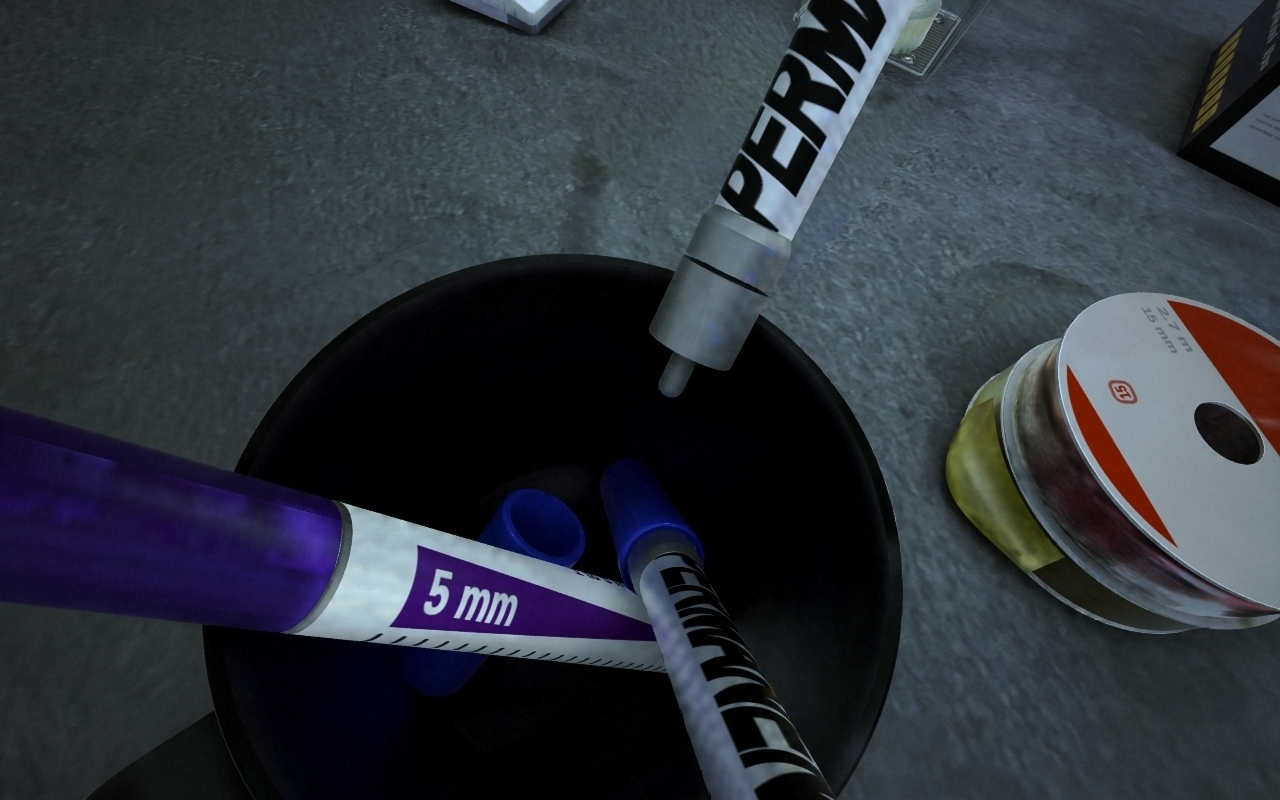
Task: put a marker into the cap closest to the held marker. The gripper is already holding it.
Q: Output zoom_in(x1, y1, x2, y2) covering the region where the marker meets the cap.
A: zoom_in(370, 110, 1050, 790)
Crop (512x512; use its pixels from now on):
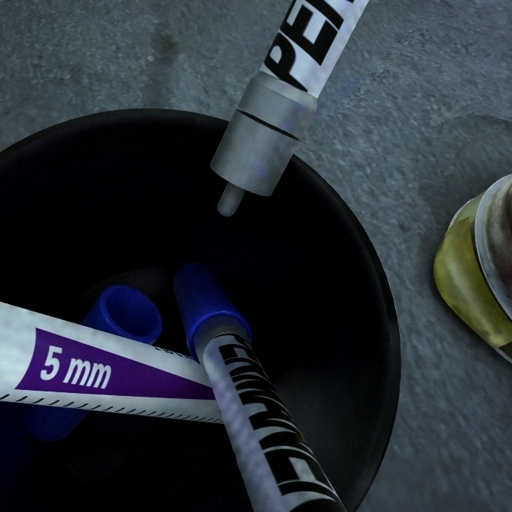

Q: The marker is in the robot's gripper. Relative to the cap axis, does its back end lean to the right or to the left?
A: left

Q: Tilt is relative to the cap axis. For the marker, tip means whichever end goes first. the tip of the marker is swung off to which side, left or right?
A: right

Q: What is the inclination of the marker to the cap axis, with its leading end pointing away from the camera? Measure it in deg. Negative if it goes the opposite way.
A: -5

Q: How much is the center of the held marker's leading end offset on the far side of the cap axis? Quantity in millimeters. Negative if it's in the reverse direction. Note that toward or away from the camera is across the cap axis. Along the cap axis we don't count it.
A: -5.0

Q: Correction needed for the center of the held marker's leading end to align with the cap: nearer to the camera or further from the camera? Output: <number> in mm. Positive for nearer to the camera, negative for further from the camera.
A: -5.0

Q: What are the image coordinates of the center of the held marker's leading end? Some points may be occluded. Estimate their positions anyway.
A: (222, 215)

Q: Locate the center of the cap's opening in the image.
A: (132, 311)

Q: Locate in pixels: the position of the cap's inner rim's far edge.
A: (144, 297)

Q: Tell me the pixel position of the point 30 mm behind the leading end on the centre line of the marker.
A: (297, 65)

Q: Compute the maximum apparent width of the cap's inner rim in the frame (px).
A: 60 px

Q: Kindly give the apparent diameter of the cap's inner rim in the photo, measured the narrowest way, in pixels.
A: 39 px

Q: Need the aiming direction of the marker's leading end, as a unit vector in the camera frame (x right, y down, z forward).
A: [-0.41, 0.85, 0.31]

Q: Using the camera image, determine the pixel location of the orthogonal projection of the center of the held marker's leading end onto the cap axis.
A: (221, 202)

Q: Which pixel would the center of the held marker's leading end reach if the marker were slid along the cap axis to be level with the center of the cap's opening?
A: (129, 327)

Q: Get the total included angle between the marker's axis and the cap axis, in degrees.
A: 13 degrees
